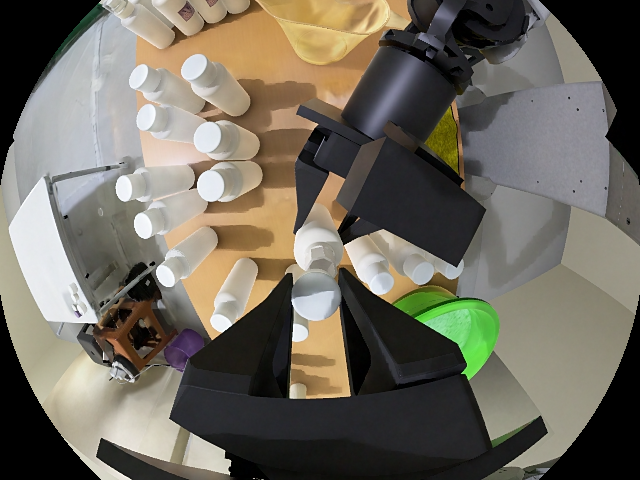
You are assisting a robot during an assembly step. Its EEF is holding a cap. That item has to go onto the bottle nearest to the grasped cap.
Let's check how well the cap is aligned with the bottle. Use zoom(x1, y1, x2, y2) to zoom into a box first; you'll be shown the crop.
zoom(280, 240, 380, 340)
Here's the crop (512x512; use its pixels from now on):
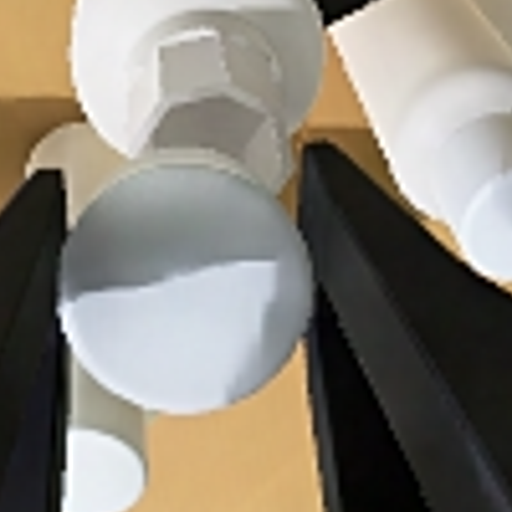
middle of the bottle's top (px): [213, 159]
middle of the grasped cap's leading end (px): [182, 255]
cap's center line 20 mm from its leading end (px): [184, 287]
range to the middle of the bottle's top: 13.5 cm
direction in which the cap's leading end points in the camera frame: [-0.03, 0.07, 1.00]
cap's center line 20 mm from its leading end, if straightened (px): [192, 362]
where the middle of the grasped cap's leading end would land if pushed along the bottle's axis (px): [179, 219]

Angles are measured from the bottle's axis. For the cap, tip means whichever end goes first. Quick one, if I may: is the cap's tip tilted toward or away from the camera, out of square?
Away

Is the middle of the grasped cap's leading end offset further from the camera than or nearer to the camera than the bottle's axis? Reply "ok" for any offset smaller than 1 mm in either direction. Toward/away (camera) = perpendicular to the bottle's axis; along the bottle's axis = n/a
further

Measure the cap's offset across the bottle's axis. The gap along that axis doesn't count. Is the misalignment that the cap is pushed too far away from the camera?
Yes

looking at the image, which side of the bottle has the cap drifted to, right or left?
left

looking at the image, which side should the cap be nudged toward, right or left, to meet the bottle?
right
